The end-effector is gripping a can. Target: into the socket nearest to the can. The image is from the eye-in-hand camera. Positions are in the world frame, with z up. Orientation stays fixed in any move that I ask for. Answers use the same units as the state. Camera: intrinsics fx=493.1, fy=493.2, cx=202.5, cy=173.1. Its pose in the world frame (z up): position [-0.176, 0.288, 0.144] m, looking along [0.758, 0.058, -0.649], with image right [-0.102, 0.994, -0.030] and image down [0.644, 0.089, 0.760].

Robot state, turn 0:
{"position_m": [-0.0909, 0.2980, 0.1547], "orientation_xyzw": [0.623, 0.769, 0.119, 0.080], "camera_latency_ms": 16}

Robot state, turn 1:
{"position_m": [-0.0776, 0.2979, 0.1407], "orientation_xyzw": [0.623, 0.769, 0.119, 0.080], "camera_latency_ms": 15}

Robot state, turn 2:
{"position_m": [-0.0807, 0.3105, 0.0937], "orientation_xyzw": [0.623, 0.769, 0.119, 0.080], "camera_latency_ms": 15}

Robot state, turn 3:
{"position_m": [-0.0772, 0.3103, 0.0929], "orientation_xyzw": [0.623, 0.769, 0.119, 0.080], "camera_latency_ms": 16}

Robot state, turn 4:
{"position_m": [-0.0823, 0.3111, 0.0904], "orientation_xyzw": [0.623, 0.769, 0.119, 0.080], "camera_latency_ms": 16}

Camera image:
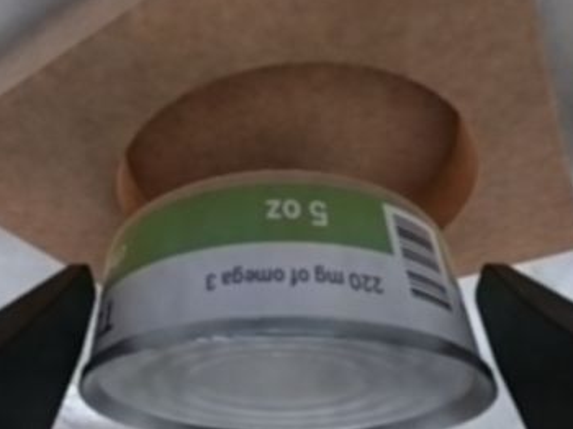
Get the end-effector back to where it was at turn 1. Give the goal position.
[-0.0776, 0.2979, 0.1407]

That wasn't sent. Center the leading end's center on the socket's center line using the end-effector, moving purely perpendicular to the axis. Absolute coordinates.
[-0.0984, 0.3131, 0.0904]

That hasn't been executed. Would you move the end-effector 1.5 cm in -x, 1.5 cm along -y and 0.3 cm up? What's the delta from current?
[-0.0150, -0.0150, 0.0030]
